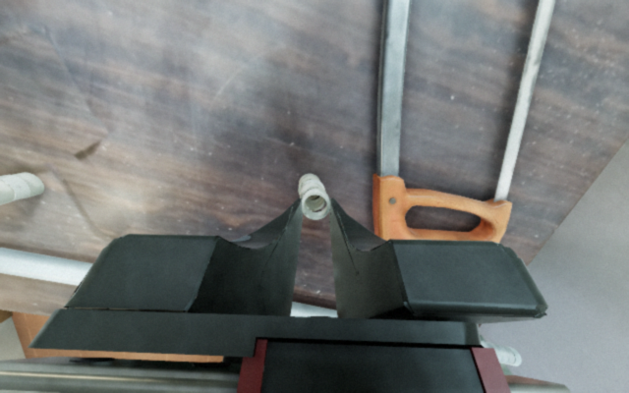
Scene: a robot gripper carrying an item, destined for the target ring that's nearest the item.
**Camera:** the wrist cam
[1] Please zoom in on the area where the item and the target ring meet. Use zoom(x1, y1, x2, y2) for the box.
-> zoom(260, 150, 360, 250)
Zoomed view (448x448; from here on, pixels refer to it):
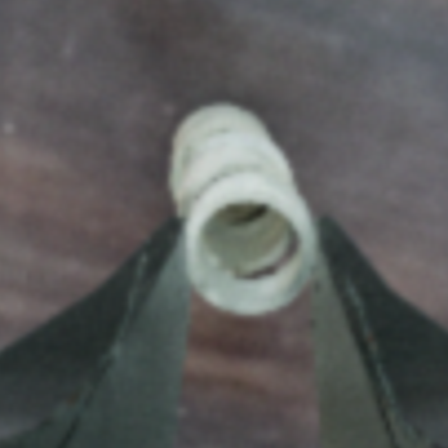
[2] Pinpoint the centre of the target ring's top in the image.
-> (238,219)
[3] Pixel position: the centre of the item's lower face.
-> (250,232)
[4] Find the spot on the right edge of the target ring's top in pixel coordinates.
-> (299,211)
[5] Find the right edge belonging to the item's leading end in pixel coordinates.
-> (312,225)
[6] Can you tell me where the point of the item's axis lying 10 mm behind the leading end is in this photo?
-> (248,252)
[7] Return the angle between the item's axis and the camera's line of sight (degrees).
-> 18.9 degrees
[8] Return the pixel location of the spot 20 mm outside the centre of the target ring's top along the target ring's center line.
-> (243,266)
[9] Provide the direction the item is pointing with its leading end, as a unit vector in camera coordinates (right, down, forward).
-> [0.04, -0.30, 0.95]
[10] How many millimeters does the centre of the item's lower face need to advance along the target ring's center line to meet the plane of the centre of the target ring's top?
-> 5.0 mm
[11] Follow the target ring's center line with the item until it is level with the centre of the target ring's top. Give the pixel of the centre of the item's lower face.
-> (248,221)
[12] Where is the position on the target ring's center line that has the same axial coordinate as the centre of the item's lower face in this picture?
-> (239,230)
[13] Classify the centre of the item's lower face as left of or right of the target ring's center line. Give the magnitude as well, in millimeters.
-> right, 1.7 mm
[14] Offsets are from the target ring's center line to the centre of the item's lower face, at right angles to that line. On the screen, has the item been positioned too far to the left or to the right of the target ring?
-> It has been positioned too far to the right.
